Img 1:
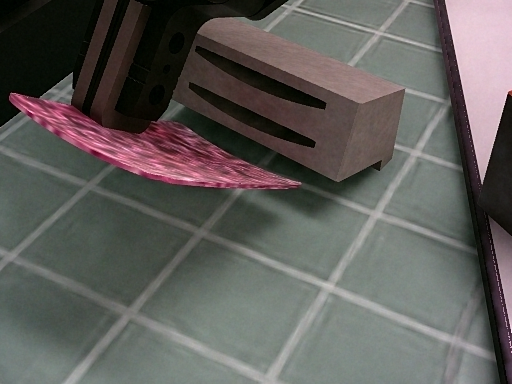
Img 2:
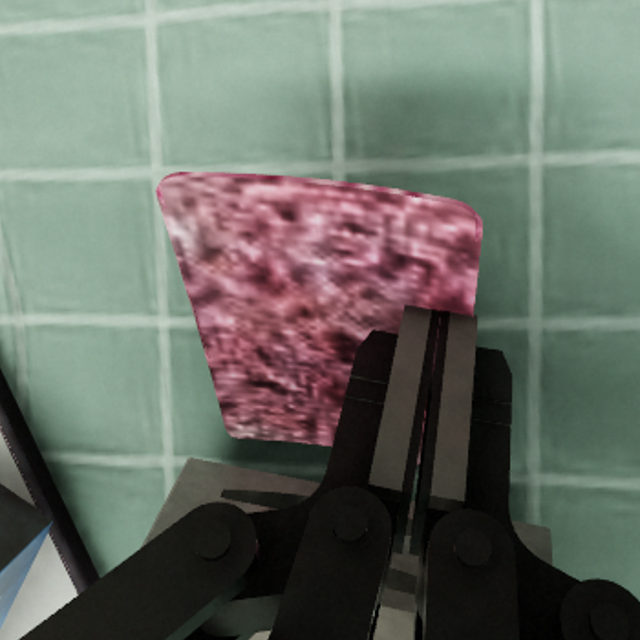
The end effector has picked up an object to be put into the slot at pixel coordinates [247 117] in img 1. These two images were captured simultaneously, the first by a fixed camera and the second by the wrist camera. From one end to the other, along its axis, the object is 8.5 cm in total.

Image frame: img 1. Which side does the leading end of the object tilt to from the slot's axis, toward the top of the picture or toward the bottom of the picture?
down
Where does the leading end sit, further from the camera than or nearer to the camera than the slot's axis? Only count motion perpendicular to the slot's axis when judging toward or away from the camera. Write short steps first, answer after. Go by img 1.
Img 1: leading end at (238, 156), slot at (247, 117)
Img 2: leading end at (340, 450), slot at (343, 512)
Let g be the gap along the axis, d the offset away from img 1's camera, and s the offset downward in img 1
s ≈ 12.1 mm
In img 1 it looks 7.2 mm out along the axis: 0.61 g + 0.79 d - 0.03 s = 7.2
In img 2 it looks -1.9 mm across the axis (right is positive): 0.86 d - 0.51 s = -1.9
Solving: g = 6.0 mm, d = 5.0 mm
Answer: further
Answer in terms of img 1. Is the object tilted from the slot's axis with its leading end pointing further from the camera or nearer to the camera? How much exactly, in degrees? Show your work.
Leading end at (238, 156)
50 mm back along its center line: (158, 147)
If it were straight, that would be at (139, 193)
The difference has a component of 26.8 px nearer to the camera
At about 2.35 px/mm, that's 26.8 / 2.35 = 11.4 mm
Its rear end leans asin(11.4 / 50) = 13° that way, so its leading end points further from the camera
Answer: 13 degrees further
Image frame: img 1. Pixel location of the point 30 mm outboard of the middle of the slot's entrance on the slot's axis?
(193, 133)
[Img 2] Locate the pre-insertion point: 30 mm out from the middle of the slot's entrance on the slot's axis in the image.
(351, 409)
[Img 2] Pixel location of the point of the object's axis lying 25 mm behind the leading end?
(334, 392)
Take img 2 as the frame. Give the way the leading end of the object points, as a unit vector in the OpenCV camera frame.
[0.04, 0.73, 0.69]
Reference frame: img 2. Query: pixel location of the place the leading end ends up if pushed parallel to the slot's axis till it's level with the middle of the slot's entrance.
(338, 468)
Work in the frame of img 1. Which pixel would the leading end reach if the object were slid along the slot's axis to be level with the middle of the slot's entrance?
(248, 152)
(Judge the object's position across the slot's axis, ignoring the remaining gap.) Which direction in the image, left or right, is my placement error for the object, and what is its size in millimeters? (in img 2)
Left, 1.8 mm
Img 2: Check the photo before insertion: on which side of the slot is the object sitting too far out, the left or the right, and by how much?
The left, 1.8 mm
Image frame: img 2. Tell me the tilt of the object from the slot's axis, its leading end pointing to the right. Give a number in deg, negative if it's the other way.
5
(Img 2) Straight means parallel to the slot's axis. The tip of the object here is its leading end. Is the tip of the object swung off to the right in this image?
Yes.
